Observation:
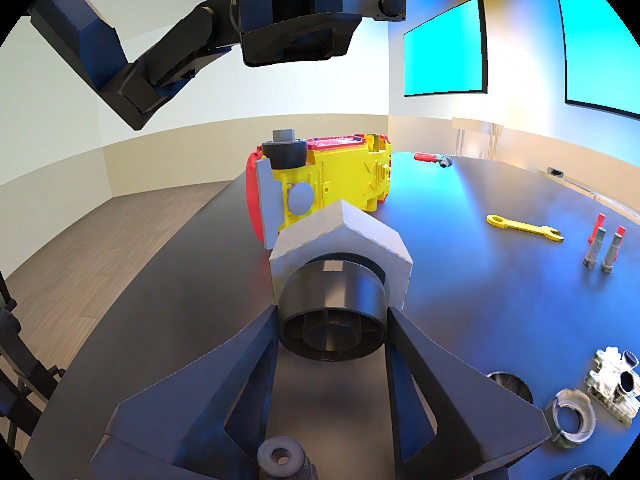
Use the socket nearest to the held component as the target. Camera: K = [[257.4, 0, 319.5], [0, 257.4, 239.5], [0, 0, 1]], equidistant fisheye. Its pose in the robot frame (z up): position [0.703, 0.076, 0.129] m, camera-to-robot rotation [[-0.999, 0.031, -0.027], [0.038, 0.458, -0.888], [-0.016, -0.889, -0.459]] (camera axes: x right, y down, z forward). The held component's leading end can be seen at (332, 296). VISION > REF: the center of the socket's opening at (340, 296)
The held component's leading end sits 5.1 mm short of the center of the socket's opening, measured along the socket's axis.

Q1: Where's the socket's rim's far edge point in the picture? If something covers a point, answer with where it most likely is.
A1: (340, 330)

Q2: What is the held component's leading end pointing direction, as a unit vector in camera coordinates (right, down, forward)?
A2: [0.04, -0.62, 0.78]

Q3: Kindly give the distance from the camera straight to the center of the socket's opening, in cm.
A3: 12.5 cm

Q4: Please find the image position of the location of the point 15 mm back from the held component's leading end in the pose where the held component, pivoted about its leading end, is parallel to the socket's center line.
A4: (332, 319)

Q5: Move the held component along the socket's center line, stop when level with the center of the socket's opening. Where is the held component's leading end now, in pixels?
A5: (332, 289)

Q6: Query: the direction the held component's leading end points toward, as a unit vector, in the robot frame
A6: [-0.09, -0.98, 0.19]

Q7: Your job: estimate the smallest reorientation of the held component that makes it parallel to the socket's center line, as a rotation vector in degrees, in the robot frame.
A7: [11, -1, 1]

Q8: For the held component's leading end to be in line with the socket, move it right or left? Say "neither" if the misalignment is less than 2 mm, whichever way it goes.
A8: Right

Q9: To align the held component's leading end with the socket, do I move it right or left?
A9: Right

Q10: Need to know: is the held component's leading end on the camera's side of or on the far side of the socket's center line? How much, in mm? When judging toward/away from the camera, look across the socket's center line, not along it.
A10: 4 mm to the camera's side

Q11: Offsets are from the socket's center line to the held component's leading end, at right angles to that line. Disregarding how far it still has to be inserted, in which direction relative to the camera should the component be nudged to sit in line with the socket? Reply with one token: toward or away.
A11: away

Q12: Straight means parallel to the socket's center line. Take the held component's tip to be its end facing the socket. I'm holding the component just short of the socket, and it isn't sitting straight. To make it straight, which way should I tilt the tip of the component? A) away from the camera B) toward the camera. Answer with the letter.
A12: A

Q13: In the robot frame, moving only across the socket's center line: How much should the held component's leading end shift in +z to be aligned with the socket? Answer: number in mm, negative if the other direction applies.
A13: -4

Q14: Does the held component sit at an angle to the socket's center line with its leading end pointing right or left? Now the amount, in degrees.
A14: 1.0° right

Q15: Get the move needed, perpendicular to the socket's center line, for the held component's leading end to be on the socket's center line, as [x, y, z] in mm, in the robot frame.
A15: [-3.7, 0.3, -4.2]
